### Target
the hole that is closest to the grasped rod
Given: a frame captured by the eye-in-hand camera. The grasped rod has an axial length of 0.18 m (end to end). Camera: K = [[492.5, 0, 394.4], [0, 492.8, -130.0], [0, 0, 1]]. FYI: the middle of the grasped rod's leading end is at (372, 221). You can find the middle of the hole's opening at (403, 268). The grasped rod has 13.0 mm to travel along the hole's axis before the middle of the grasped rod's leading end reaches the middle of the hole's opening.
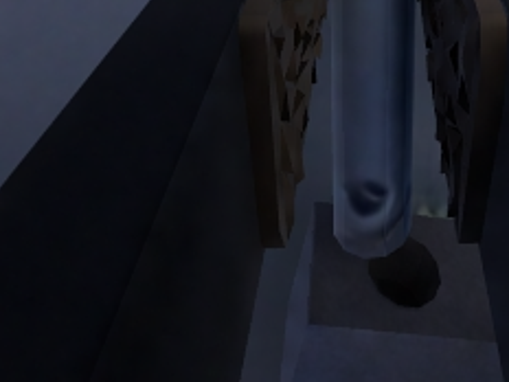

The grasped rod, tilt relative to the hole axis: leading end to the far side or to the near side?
Far side
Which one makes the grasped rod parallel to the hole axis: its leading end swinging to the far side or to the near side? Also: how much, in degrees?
5 degrees to the near side
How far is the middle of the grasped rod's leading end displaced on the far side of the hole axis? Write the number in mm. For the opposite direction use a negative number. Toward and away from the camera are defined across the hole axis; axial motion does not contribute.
-6.9
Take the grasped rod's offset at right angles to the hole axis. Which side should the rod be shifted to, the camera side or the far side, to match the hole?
The far side, 6.9 mm.
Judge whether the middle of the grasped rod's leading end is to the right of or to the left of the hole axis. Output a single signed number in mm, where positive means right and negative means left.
-8.0
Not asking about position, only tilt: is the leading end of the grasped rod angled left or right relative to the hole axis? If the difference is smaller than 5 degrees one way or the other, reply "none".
Right
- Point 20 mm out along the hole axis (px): (430, 179)
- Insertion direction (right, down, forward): [-0.25, 0.96, 0.15]
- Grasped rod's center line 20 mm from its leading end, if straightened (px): (399, 123)
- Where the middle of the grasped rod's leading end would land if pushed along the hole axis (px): (354, 281)
